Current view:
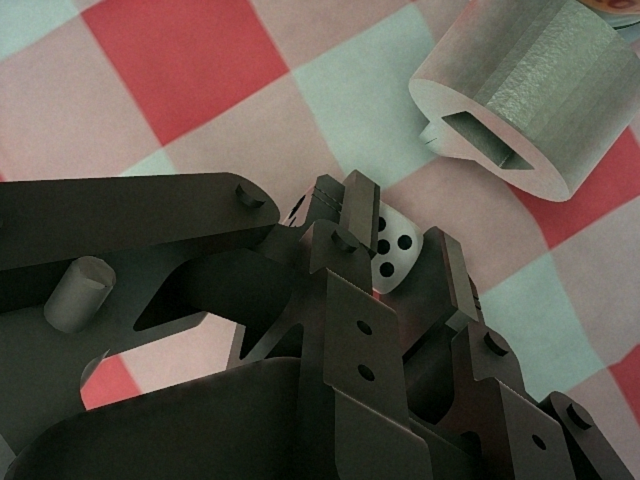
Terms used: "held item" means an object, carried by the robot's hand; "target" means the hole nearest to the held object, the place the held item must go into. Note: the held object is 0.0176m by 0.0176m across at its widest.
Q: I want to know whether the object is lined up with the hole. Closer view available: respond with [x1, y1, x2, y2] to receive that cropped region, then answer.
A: [290, 50, 570, 330]
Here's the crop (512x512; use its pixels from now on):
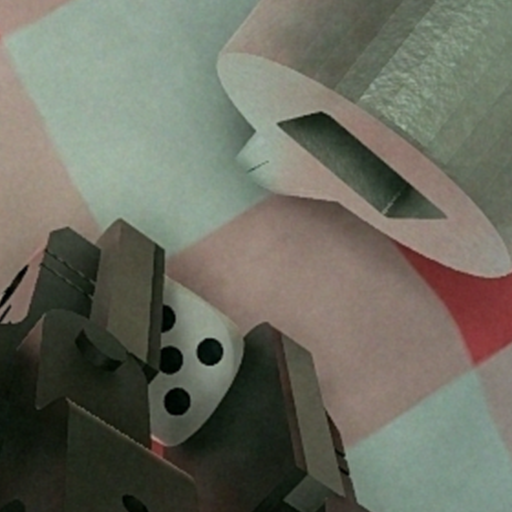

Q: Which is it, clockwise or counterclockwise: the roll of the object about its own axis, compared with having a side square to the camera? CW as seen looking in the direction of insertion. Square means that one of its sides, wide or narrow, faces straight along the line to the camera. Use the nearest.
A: clockwise

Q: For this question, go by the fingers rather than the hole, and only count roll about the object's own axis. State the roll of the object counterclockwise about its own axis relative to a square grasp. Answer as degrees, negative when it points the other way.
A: +1

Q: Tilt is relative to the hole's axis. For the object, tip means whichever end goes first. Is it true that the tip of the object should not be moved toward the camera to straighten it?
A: No

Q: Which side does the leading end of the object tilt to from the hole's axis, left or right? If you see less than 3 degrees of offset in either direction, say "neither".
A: left

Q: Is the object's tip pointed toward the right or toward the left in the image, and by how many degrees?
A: Toward the left, 5°

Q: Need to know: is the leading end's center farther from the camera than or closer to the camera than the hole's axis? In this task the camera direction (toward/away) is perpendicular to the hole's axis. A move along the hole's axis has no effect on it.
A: farther

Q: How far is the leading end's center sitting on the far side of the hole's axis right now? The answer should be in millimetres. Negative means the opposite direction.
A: +13.3
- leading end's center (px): (188, 299)
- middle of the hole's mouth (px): (357, 168)
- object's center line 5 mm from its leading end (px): (167, 331)
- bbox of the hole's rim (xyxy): [273, 110, 451, 218]
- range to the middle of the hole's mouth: 15.8 cm
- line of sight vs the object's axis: 82 degrees
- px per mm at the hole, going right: 8.4
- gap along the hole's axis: 23.6 mm
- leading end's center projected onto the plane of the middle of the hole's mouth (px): (300, 157)
